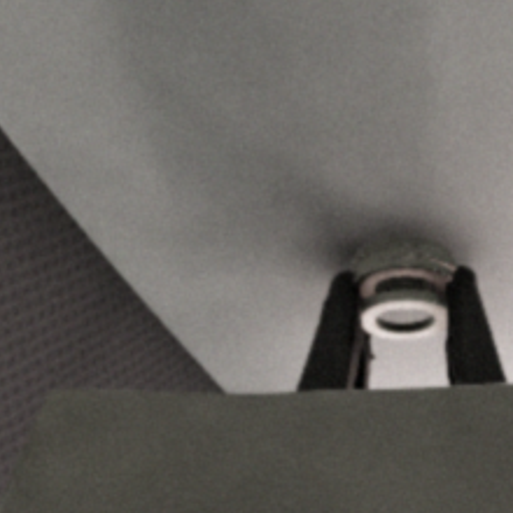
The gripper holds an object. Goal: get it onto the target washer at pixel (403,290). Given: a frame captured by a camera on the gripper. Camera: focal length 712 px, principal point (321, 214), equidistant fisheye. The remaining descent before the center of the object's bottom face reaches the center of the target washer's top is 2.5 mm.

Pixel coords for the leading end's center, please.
(404, 311)
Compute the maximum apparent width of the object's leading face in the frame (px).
101
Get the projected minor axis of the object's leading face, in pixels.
42
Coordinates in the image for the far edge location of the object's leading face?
(404, 331)
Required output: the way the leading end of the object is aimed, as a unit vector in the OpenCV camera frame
[0.04, -0.85, 0.53]
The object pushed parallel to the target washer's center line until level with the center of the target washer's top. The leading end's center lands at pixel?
(403, 299)
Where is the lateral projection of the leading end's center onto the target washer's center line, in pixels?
(404, 302)
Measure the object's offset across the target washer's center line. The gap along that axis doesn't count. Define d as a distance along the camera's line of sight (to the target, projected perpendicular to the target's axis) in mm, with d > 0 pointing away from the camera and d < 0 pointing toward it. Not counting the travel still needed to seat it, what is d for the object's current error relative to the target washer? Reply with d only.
4.4
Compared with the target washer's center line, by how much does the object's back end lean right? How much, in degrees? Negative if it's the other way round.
0
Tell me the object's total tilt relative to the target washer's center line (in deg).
1
